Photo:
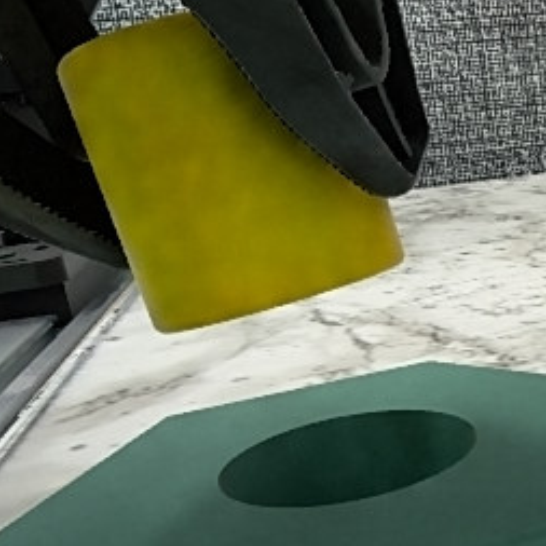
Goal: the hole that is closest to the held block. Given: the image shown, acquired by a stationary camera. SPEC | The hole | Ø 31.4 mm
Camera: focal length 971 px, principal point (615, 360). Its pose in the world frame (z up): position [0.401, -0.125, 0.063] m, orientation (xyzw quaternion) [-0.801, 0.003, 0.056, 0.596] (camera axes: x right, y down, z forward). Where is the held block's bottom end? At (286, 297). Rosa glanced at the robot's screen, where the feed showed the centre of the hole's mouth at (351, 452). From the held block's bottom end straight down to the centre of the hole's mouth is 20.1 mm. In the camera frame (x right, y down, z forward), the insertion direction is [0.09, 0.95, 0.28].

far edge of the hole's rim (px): (342, 416)
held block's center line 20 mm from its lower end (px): (229, 132)
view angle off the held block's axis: 87 degrees
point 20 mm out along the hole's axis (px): (322, 297)
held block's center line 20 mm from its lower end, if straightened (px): (254, 127)
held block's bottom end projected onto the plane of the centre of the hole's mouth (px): (316, 452)

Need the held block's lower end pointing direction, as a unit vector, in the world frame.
[0.18, -0.06, -0.98]

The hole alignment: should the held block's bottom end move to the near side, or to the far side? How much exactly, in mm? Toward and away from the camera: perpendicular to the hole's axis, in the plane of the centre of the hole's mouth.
2.7 mm to the near side

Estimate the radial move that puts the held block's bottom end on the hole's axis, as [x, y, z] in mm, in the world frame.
[4.8, -1.0, 0.0]

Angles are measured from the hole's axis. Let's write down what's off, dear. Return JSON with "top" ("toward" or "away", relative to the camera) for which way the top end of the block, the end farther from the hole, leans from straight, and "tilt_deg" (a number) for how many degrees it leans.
{"top": "away", "tilt_deg": 7}

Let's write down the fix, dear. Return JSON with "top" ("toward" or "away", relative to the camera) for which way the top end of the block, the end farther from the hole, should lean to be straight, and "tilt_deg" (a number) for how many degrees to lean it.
{"top": "toward", "tilt_deg": 7}

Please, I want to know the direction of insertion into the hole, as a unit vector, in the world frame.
[0.00, 0.00, -1.00]
